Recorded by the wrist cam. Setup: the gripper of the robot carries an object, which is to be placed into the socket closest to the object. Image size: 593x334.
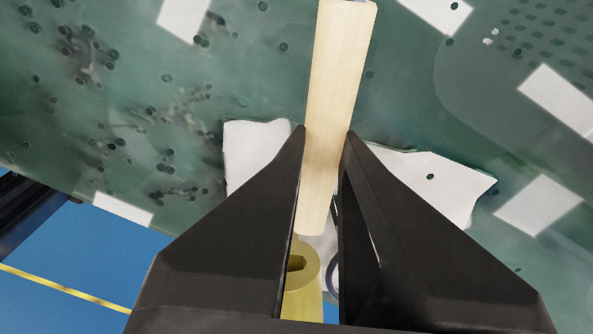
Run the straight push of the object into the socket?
No. Tilt the object's back end 8 degrees to the left and 13 degrees away from the viewer, pivoting on its leading end. Move the object 1.2 cm to the left and 0.3 cm away from the viewer. Then slide it straight in.
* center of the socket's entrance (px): (287, 263)
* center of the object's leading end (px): (307, 231)
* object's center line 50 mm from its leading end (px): (321, 154)
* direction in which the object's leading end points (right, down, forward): [-0.08, 0.72, 0.69]
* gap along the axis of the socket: 2.4 cm
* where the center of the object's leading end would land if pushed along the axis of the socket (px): (310, 265)
